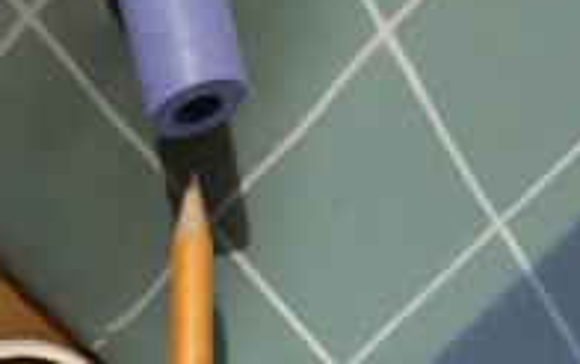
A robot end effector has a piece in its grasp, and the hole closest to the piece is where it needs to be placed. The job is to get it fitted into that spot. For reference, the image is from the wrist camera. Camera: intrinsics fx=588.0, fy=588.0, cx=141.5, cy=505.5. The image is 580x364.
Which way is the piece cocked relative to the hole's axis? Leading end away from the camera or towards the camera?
Away
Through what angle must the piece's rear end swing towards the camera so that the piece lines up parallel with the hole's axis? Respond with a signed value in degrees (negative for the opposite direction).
-11
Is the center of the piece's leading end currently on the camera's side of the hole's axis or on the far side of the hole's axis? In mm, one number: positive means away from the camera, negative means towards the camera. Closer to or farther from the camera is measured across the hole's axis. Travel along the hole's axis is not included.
5.2
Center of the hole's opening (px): [197, 110]
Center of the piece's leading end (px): [193, 169]
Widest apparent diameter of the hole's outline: 53 px
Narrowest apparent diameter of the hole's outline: 24 px
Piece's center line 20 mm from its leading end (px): [192, 279]
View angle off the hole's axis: 67°
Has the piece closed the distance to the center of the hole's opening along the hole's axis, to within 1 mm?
No
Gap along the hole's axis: 7.0 mm
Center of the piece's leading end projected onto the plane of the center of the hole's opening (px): [184, 129]
